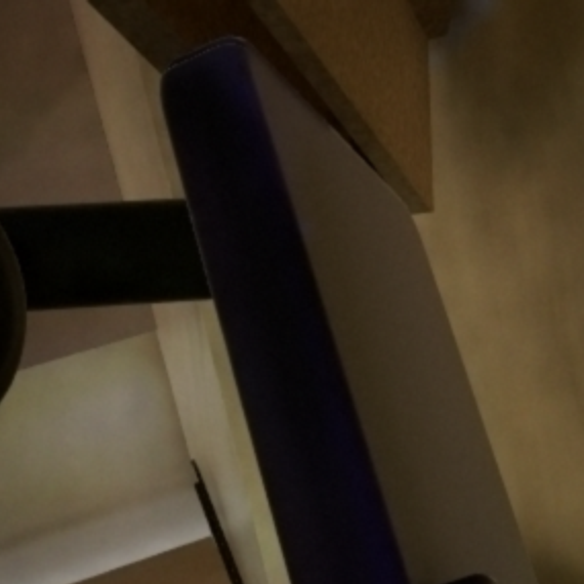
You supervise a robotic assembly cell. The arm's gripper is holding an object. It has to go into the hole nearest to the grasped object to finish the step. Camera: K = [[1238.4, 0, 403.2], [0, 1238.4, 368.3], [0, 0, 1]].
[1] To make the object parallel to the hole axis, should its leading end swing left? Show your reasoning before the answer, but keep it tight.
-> Leading end at (302, 139)
50 mm back along its center line: (396, 437)
If it were straight, that would be at (304, 453)
The difference has a component of 91.8 px right
At about 6.8 px/mm, that's 91.8 / 6.8 = 13.5 mm
Its rear end leans asin(13.5 / 50) = 16° that way, so its leading end points left
Answer: No

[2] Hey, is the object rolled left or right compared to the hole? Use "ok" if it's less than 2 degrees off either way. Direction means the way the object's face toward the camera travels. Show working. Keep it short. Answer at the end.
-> Across its leading end, its midline runs from (270, 153) to (335, 125)
Matched to the hole, that would run from (269, 153) to (335, 125)
So it's rolled about 1° left
Answer: ok

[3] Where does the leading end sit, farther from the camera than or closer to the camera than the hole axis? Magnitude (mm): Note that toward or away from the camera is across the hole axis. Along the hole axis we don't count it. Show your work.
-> Leading end at (302, 139), hole at (285, 106)
Gap along the axis ≈ 18.0 mm
Pushed straight in, it lands at (302, 36)
Its miss has a component of 69.9 px closer to the camera
Scale that way ≈ 2.8 px/mm
Offset = 69.9 / 2.8 = 25.0 mm
Answer: 25.0 mm closer

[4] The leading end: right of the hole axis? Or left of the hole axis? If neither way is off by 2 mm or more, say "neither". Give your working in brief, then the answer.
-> Leading end at (302, 139), hole at (285, 106)
Gap along the axis ≈ 18.0 mm
Pushed straight in, it lands at (302, 36)
Its miss has a component of 16.9 px right
Scale that way ≈ 5.9 px/mm
Offset = 16.9 / 5.9 = 2.9 mm
Answer: Right

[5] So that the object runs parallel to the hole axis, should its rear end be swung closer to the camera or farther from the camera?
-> Farther

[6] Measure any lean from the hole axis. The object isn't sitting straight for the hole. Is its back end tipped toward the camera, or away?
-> Toward

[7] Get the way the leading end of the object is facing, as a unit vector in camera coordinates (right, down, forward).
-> [-0.30, -0.92, 0.25]

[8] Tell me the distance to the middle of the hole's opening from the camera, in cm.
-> 22.9 cm

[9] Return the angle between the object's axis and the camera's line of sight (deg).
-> 64
